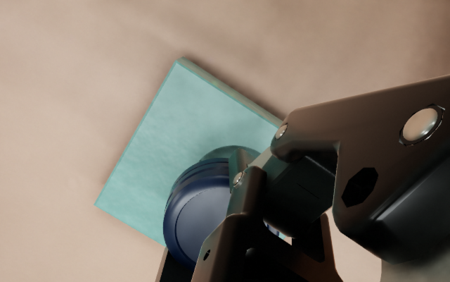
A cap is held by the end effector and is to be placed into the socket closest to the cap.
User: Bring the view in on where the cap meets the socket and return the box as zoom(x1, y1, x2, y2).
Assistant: zoom(90, 52, 320, 282)
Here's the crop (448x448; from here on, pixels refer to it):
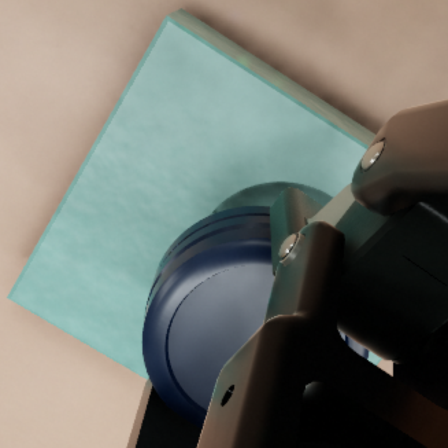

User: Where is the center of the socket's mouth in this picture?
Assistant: (282, 265)

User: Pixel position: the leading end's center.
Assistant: (253, 301)

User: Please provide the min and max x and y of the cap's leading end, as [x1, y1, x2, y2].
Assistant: [151, 204, 355, 389]

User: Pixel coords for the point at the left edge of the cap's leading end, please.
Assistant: (151, 288)

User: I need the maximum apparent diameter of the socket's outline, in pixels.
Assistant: 176 px

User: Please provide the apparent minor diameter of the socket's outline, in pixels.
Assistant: 158 px

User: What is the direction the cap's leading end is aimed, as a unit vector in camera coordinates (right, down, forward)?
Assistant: [-0.05, -0.29, 0.96]

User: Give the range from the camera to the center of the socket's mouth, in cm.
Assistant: 18.3 cm

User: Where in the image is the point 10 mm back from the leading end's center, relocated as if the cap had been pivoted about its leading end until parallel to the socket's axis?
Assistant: (248, 325)

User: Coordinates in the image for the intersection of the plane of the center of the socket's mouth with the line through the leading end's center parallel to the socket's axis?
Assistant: (265, 244)

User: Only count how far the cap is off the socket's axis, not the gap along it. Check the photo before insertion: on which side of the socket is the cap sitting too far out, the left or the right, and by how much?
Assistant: The left, 5.3 mm

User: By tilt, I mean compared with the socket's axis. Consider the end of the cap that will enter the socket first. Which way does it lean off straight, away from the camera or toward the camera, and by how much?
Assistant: Away from the camera, 3°

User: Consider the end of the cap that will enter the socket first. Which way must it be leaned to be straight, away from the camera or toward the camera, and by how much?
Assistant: Toward the camera, 3°

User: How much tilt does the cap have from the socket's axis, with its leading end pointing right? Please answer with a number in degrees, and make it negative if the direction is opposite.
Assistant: -7

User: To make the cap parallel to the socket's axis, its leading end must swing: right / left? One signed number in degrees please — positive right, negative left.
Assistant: +7

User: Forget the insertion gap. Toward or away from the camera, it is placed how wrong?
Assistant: Too much toward the camera
